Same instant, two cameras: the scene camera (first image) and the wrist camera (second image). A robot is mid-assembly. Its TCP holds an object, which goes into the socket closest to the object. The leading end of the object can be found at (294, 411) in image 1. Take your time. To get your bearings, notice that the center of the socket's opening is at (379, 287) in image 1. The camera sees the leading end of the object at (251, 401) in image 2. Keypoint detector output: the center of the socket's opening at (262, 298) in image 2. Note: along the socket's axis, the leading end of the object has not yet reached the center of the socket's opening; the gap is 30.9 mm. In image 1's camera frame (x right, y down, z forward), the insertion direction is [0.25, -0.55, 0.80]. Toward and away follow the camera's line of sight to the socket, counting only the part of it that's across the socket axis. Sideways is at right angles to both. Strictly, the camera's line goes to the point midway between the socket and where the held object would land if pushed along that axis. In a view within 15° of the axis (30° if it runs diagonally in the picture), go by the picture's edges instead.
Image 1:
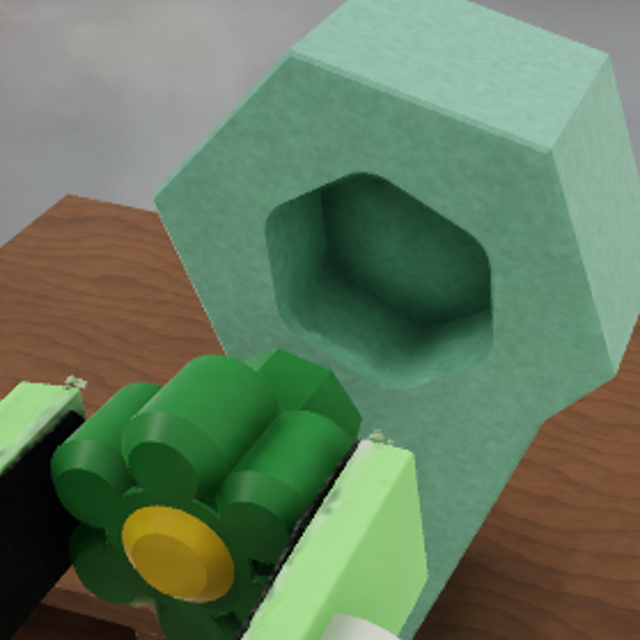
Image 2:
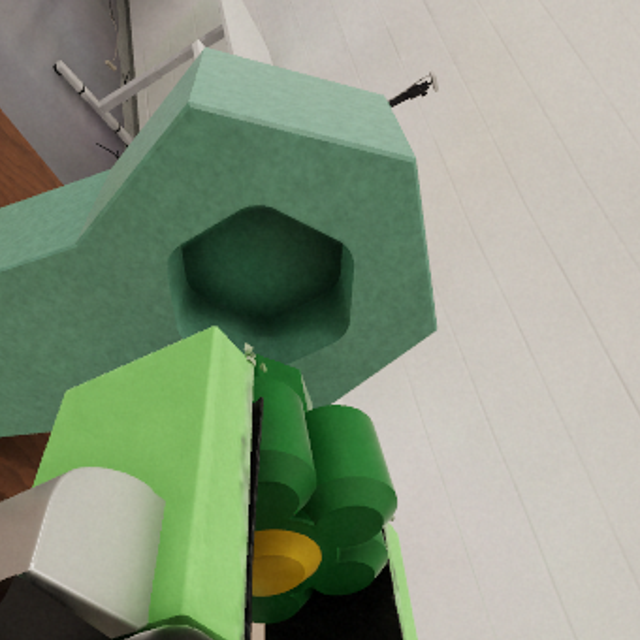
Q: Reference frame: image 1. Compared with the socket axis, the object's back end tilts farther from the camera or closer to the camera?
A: Closer

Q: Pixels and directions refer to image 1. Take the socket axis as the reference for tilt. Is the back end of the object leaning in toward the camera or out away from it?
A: toward

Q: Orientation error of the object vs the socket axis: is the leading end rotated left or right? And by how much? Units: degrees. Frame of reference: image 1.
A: Right, 3 deg

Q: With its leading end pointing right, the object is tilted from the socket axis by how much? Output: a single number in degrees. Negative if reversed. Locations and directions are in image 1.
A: 3

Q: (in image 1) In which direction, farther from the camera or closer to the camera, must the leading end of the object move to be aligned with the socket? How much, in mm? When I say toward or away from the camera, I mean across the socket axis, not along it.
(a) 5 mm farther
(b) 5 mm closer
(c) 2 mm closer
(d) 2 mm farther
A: c

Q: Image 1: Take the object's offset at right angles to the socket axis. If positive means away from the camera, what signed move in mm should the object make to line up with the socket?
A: -2 mm
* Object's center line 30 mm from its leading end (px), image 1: (186, 544)
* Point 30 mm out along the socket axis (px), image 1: (299, 398)
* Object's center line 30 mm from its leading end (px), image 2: (264, 549)
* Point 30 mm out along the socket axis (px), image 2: (261, 395)
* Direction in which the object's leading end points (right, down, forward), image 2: [-0.10, -0.64, 0.76]
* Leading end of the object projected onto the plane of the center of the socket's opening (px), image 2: (253, 299)
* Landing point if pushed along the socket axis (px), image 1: (377, 296)
